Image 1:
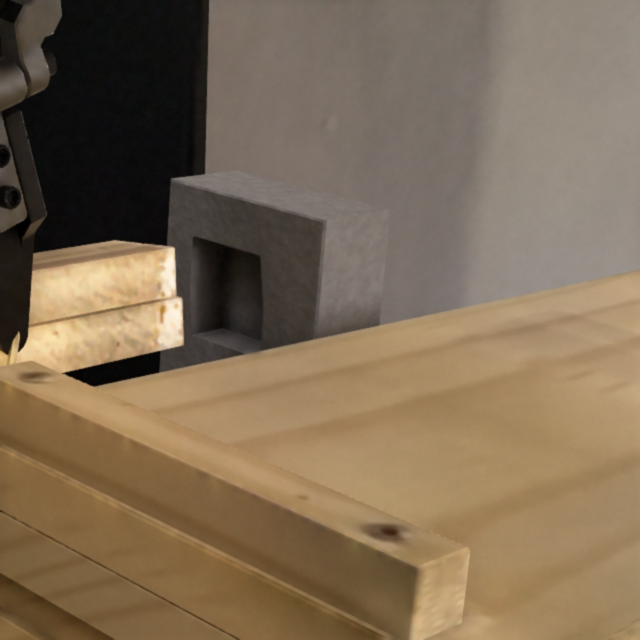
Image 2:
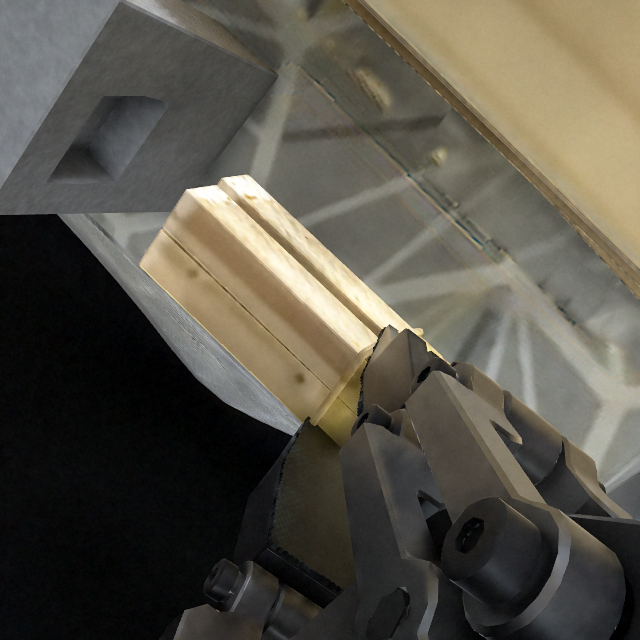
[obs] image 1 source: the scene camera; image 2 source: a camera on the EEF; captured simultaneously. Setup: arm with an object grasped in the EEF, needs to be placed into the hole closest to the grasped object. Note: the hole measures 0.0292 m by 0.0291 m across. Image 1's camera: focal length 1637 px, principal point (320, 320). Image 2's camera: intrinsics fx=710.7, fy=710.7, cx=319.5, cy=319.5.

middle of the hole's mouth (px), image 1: (226, 296)
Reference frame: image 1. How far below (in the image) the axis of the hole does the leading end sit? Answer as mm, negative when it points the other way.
-5
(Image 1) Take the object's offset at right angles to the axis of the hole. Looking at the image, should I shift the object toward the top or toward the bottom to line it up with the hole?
Shift it toward the bottom of the image.
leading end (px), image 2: (192, 216)
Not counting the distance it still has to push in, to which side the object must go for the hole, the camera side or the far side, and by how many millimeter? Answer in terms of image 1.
To the far side, 5 mm.
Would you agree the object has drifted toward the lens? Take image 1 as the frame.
Yes
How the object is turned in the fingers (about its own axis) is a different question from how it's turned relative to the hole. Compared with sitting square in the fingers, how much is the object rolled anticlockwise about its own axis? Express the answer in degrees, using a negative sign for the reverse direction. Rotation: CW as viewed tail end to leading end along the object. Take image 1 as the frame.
7
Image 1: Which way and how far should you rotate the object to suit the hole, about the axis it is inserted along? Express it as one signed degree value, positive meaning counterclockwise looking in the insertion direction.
-8°
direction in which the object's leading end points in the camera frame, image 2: [-0.72, -0.68, 0.12]
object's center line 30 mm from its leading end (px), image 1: (63, 308)
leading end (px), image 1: (150, 291)
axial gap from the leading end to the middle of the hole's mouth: 32 mm
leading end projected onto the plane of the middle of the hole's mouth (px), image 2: (101, 129)
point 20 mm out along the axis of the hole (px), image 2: (165, 192)
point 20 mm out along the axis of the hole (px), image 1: (175, 307)
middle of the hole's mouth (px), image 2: (111, 140)
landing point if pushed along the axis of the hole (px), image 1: (234, 275)
